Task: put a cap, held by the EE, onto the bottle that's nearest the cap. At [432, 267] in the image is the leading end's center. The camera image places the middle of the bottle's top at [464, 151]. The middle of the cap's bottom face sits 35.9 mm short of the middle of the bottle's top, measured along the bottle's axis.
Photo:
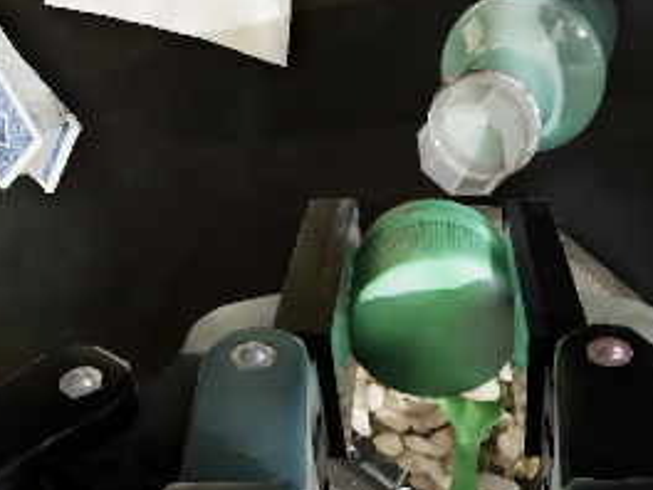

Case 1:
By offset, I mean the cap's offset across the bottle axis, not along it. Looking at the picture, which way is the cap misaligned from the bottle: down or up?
Down
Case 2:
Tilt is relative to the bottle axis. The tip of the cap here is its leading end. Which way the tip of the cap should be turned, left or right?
It should be turned to the right.
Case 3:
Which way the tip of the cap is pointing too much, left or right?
It points too much to the left.
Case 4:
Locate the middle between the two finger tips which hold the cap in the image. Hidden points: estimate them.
[431, 248]
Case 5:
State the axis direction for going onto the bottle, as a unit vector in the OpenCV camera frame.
[0.24, -0.31, 0.92]
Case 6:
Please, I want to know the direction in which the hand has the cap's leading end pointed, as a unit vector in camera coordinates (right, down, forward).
[-0.05, -0.34, 0.94]
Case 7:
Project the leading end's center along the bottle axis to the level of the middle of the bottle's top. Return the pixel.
[482, 183]
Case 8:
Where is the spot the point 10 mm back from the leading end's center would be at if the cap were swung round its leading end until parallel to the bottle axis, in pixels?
[413, 298]
